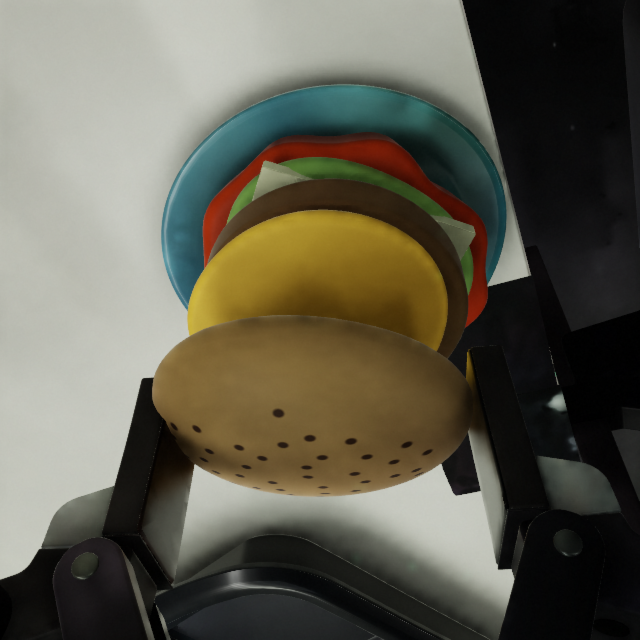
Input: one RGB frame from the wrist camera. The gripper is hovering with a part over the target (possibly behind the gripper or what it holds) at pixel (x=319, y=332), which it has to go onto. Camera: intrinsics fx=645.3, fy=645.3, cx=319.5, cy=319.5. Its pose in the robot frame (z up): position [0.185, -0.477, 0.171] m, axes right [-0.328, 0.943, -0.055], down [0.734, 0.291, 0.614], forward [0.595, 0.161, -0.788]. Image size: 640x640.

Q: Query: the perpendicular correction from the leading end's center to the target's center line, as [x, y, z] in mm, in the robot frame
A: [0.6, 0.2, 0.0]

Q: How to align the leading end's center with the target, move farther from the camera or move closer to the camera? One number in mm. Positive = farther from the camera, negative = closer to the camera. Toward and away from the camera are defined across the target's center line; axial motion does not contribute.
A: 0.6

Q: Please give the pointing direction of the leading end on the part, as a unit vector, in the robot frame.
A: [-0.34, -0.11, -0.94]

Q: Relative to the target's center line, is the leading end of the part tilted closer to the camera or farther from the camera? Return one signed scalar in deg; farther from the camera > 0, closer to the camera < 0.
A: -21

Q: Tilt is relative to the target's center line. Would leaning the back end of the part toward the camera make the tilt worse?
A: No

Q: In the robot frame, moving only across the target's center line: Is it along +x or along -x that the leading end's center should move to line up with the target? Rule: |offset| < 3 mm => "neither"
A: neither

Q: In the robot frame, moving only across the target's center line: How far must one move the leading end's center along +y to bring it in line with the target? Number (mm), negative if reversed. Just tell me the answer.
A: 0.2
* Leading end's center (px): (314, 384)
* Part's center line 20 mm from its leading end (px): (308, 471)
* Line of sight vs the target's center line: 39°
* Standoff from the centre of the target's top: 19.0 mm
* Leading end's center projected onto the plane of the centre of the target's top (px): (319, 331)
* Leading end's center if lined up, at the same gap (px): (314, 386)
